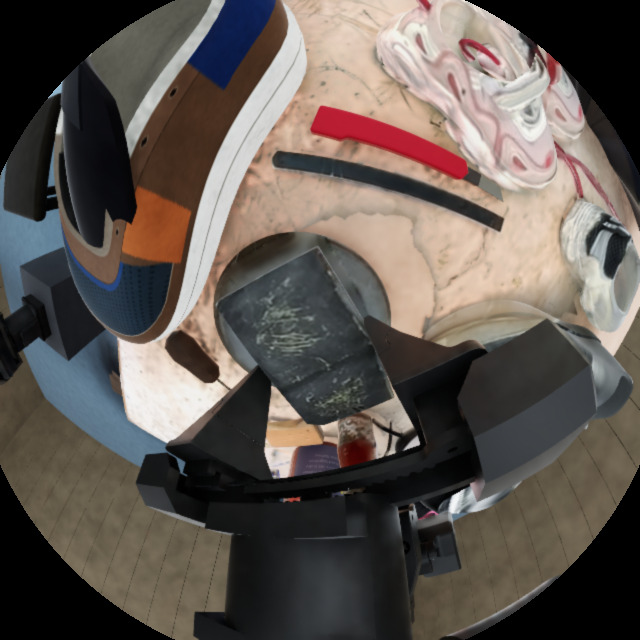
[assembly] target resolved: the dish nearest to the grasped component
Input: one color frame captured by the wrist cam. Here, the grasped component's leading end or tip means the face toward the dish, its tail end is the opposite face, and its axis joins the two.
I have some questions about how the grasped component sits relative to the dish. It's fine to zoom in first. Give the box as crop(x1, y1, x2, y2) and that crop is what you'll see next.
crop(90, 130, 470, 510)
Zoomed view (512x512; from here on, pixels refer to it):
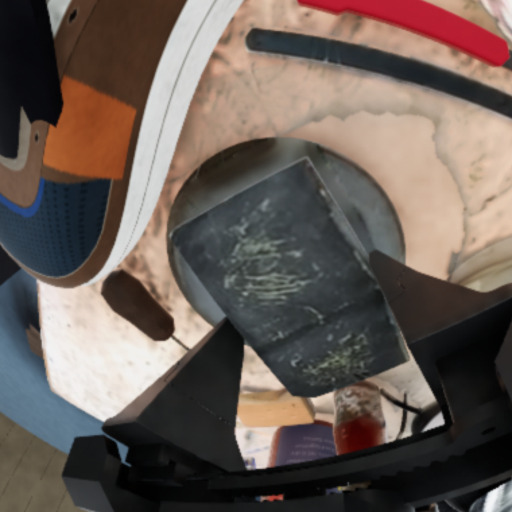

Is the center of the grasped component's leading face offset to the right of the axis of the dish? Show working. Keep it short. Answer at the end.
Leading end at (302, 292), dish at (280, 266)
Gap along the axis ≈ 31.2 mm
Pushed straight on, it lands at (306, 259)
Its miss has a component of 23.6 px to the right
Scale that way ≈ 1.84 px/mm
Offset = 23.6 / 1.84 = 12.8 mm
So: Yes

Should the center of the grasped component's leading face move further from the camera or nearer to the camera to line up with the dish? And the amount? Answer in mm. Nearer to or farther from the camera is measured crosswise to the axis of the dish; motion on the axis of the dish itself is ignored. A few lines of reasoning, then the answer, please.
Leading end at (302, 292), dish at (280, 266)
Gap along the axis ≈ 31.2 mm
Pushed straight on, it lands at (306, 259)
Its miss has a component of 11.7 px nearer to the camera
Scale that way ≈ 1.61 px/mm
Offset = 11.7 / 1.61 = 7.3 mm
So: 7.3 mm further

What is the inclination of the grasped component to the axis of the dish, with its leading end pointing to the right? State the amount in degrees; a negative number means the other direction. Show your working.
Leading end at (302, 292)
10 mm back along its center line: (300, 303)
If it were straight, that would be at (300, 305)
The difference has a component of 1.0 px to the left
At about 2.33 px/mm, that's 1.0 / 2.33 = 0.4 mm
Its tail end leans asin(0.4 / 10) = 2° that way, so its leading end points to the right
So: 2

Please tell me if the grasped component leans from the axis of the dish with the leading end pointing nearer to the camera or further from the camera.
Further

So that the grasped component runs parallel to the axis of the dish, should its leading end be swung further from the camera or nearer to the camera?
Nearer

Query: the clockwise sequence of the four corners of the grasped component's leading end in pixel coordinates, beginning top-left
(176, 226), (307, 145), (414, 346), (298, 388)

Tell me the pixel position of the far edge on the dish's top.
(267, 353)

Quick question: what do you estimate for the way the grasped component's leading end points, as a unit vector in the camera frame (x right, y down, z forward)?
[0.08, -0.41, 0.91]

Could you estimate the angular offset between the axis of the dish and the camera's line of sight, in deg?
31

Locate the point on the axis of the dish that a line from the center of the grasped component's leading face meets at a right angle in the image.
(272, 299)
